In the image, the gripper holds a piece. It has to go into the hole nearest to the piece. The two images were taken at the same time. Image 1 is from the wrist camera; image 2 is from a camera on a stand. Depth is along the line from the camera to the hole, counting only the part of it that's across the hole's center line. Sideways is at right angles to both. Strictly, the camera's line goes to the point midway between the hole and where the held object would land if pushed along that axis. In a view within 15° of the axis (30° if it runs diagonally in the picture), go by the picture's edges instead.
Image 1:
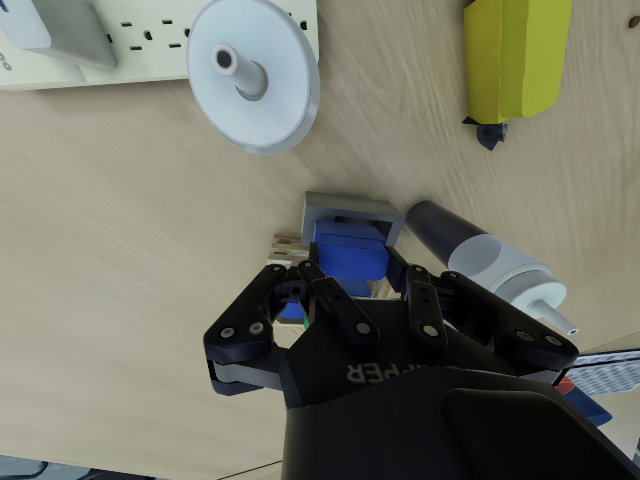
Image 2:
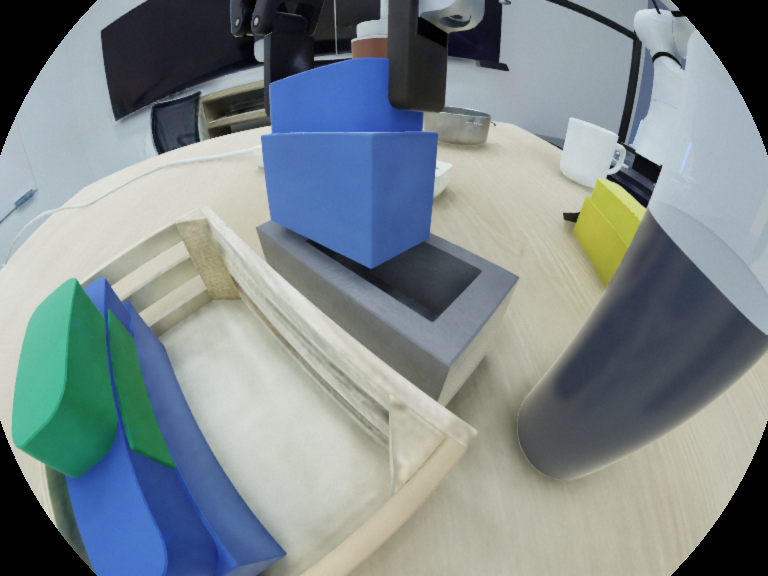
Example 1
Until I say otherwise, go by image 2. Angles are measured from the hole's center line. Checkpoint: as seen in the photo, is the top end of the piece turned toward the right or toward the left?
right
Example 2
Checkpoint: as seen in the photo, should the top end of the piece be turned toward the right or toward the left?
left
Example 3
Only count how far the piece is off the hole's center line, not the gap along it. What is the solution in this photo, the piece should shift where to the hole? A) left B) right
B
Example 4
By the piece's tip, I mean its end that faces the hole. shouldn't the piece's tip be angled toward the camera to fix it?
no
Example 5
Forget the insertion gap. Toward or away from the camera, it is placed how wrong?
Too far away from the camera
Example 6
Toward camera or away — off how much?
12.0 mm away from the camera.
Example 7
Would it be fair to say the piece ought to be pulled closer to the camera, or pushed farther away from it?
pulled
